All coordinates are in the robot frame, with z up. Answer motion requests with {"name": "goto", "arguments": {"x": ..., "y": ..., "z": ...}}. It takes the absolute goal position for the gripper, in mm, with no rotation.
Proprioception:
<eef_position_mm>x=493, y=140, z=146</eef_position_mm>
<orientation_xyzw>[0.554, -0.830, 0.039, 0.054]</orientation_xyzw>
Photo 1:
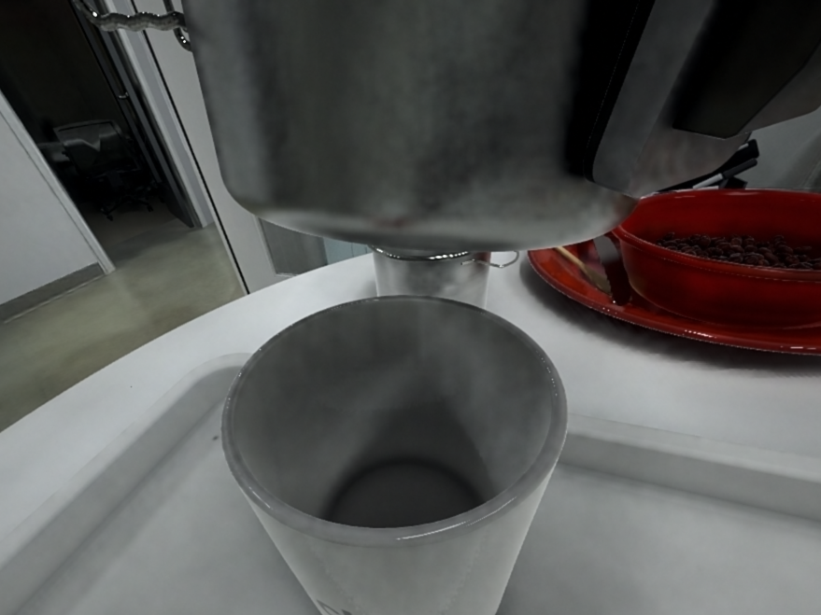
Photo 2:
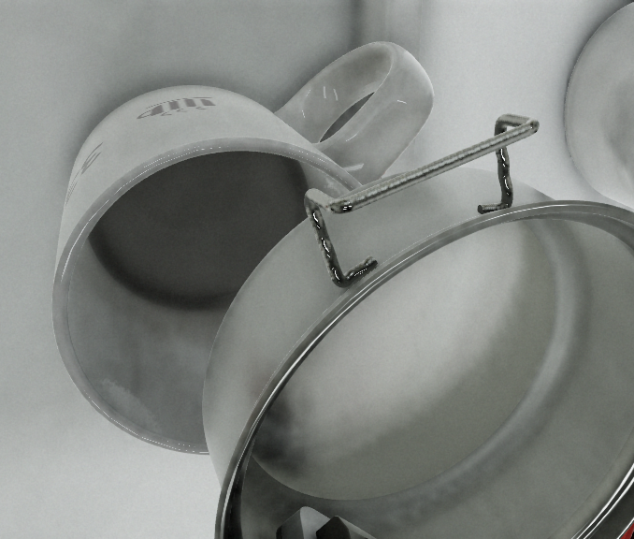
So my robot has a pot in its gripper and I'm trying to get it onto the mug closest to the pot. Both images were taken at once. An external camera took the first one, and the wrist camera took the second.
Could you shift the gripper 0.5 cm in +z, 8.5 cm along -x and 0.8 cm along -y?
{"name": "goto", "arguments": {"x": 408, "y": 132, "z": 151}}
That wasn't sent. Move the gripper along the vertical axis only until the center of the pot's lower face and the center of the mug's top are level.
{"name": "goto", "arguments": {"x": 493, "y": 140, "z": 115}}
